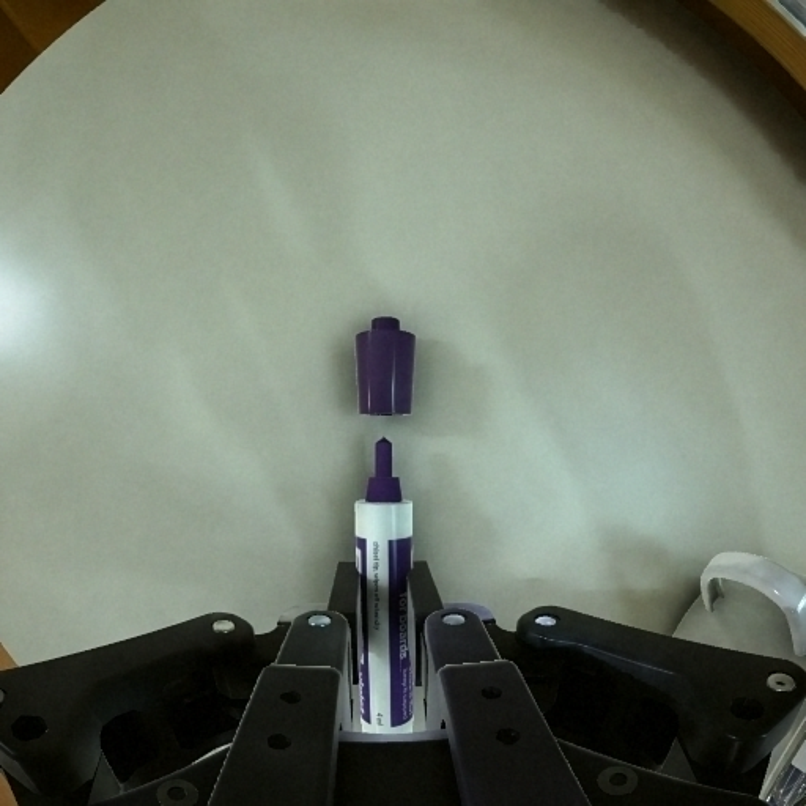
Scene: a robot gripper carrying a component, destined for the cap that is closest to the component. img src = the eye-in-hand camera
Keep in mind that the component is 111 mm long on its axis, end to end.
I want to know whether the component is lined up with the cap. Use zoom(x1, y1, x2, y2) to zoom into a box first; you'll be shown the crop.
zoom(310, 390, 480, 560)
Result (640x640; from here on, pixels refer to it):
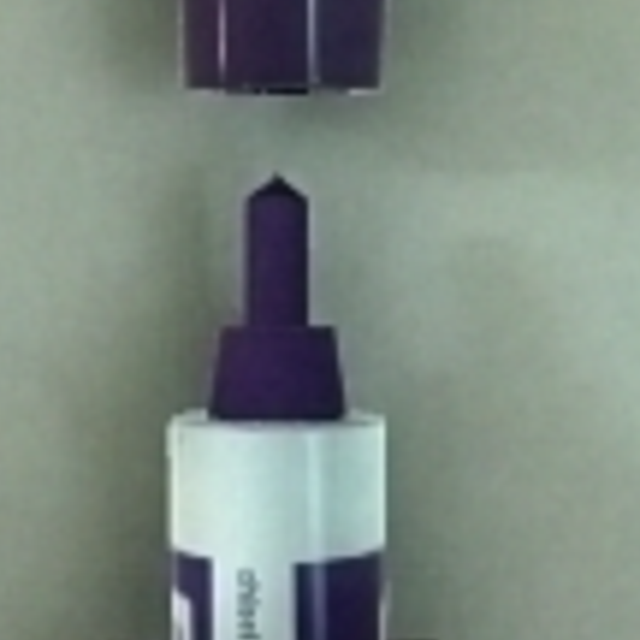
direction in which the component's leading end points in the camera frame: [0.00, -0.99, 0.15]
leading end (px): (276, 173)
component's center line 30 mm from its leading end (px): (278, 553)
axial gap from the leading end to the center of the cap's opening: 6 mm
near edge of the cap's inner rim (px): (282, 89)
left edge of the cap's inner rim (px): (211, 92)
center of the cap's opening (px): (282, 92)
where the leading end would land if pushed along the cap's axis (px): (276, 91)
